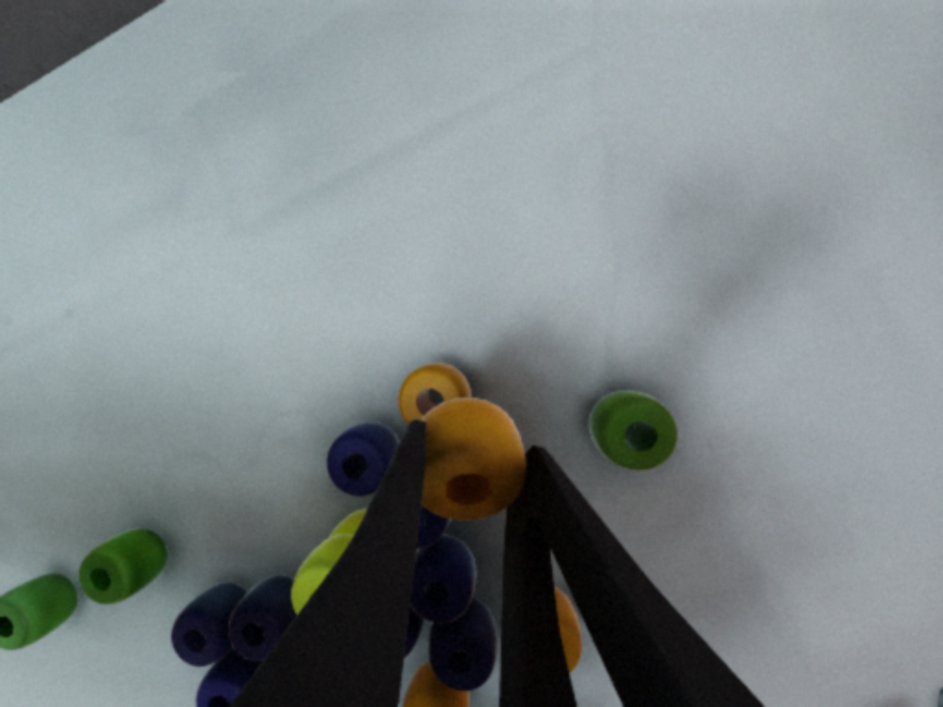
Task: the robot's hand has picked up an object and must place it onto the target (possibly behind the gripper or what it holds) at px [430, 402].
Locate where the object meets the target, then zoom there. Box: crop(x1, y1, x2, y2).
crop(350, 340, 590, 580)
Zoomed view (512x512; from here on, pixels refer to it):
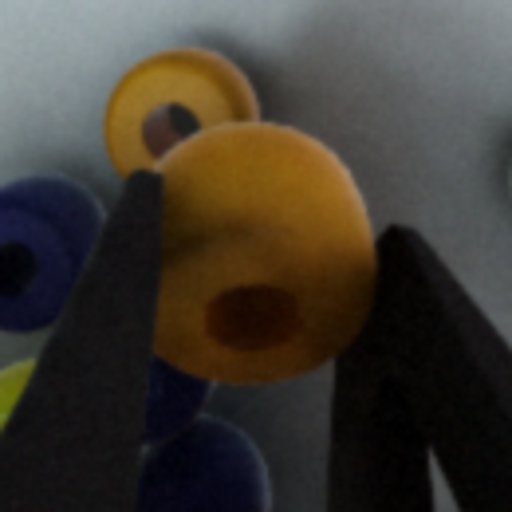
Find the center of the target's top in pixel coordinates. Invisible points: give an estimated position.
x=171, y=132
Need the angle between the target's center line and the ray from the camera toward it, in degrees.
18 degrees
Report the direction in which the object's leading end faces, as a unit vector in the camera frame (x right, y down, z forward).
[-0.05, -0.49, 0.87]
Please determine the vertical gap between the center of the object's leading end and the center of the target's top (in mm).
28.7 mm
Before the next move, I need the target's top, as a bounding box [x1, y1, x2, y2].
[102, 61, 242, 203]
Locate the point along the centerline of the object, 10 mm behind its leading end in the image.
x=250, y=255
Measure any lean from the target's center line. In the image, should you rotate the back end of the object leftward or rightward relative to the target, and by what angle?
Leftward, 8°
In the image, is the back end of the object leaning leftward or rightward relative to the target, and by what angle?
Rightward, 8°
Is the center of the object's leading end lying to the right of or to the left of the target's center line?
Right
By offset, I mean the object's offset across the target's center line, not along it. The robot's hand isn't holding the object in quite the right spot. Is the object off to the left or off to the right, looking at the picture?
It's off to the right.
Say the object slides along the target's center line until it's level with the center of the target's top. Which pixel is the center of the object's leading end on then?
x=268, y=144
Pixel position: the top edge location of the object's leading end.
x=249, y=114
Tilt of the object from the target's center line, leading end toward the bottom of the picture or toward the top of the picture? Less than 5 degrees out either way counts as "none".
Up
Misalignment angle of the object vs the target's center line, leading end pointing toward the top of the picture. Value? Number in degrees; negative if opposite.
26
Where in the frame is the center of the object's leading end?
x=247, y=194
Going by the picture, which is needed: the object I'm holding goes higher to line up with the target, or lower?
higher
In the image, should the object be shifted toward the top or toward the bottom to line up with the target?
Toward the top
